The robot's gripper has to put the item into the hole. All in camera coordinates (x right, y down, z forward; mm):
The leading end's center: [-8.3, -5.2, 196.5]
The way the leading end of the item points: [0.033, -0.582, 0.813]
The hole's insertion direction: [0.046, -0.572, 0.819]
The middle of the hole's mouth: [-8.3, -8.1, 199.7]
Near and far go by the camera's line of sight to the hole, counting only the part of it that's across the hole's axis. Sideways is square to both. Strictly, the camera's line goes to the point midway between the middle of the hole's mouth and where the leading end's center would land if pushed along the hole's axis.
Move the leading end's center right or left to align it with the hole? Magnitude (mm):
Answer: left, 0.2 mm

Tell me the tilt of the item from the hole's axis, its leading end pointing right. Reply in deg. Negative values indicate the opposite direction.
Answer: -0.8

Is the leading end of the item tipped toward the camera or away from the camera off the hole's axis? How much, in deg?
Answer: toward, 0.6°

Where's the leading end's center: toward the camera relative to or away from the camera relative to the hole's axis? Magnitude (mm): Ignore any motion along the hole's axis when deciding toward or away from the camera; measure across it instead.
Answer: away, 0.4 mm
